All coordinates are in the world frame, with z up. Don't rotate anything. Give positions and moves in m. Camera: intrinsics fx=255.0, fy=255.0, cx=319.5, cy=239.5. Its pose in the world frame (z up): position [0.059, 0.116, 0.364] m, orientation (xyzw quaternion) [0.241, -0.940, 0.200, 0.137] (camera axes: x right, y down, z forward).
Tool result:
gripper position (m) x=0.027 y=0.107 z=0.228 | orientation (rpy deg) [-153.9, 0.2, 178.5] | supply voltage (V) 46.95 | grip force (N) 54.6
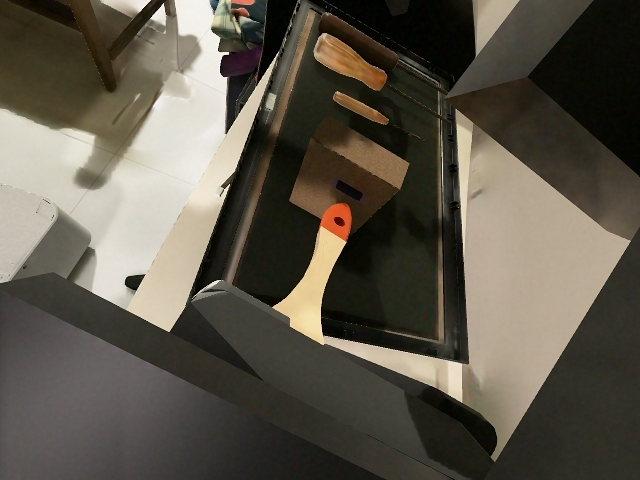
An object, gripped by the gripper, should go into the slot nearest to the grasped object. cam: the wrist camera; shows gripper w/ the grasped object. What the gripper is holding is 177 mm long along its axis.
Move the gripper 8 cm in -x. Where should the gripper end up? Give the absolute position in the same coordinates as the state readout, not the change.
x=-0.053 y=0.107 z=0.228
